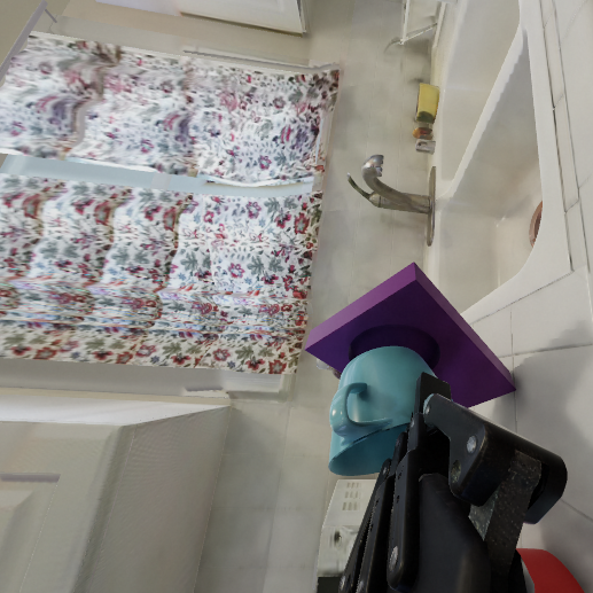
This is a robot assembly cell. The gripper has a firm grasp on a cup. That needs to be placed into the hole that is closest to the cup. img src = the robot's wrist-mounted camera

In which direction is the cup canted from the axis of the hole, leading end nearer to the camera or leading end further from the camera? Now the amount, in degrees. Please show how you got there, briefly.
If it were straight, the cup would be seen about 54° from end-on
It's seen about 61° from end-on
Its tail end leans 61 - 54 = 7° further from the camera, so its leading end points nearer to the camera
Final answer: Nearer, 7 deg

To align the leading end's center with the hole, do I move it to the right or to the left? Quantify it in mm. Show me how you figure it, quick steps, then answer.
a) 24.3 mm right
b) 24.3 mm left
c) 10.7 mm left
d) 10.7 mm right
Leading end at (381, 367), hole at (394, 356)
Gap along the axis ≈ 11.5 mm
Pushed straight in, it lands at (382, 356)
Its miss has a component of 12.3 px to the left
Scale that way ≈ 1.15 px/mm
Offset = 12.3 / 1.15 = 10.7 mm
Final answer: d

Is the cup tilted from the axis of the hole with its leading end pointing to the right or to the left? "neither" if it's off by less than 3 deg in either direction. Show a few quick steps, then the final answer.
Leading end at (381, 367)
50 mm back along its center line: (396, 427)
If it were straight, that would be at (379, 426)
The difference has a component of 17.2 px to the right
At about 1.41 px/mm, that's 17.2 / 1.41 = 12.2 mm
Its tail end leans asin(12.2 / 50) = 14° that way, so its leading end points to the left
Final answer: Left

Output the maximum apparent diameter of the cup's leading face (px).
78 px

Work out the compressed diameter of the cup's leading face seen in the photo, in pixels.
38 px

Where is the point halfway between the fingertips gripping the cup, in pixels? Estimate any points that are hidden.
(429, 384)

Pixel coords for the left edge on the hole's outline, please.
(348, 355)

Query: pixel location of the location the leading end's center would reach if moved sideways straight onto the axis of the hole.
(394, 367)
